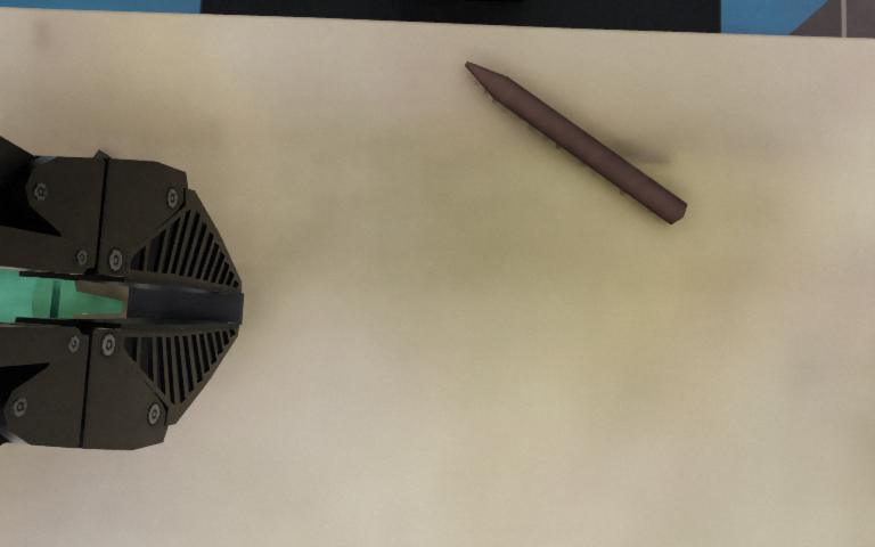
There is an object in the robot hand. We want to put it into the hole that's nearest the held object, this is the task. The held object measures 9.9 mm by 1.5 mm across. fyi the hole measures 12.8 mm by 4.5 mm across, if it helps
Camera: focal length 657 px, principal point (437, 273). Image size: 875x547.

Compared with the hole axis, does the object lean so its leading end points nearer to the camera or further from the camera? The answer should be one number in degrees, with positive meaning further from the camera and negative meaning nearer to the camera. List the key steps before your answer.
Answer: If it were straight, the object would be seen about 65° from end-on
It's seen about 59° from end-on
Its tail end leans 65 - 59 = 6° nearer to the camera, so its leading end points further from the camera
Answer: +6
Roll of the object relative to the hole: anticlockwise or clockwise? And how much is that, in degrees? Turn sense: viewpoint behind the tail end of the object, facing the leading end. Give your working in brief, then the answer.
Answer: Across its leading end, its midline runs from (127, 317) to (129, 286)
Matched to the hole, that would run from (127, 317) to (130, 287)
So it's rolled about 2° anticlockwise
Answer: anticlockwise, 2°
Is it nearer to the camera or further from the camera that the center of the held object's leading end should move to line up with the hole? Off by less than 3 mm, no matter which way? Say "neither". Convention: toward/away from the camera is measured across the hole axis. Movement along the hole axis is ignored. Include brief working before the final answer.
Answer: Leading end at (128, 302), hole at (55, 300)
Gap along the axis ≈ 23.7 mm
Pushed straight in, it lands at (54, 298)
Its miss has a component of 0.8 px nearer to the camera
Scale that way ≈ 1.82 px/mm
Offset = 0.8 / 1.82 = 0.4 mm
Answer: neither
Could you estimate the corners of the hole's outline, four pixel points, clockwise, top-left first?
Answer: (53, 280), (61, 281), (57, 320), (49, 320)
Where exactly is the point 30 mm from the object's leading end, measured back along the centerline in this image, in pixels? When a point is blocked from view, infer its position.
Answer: (218, 307)
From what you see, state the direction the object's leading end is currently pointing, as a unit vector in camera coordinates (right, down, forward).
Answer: [-0.99, -0.05, 0.11]
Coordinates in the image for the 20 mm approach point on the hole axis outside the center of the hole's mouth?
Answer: (117, 303)
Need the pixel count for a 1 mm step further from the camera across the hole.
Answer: 1.8
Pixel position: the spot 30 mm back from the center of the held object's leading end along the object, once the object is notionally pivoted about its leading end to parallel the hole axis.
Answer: (222, 307)
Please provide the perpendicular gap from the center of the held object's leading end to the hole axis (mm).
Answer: 0.8 mm
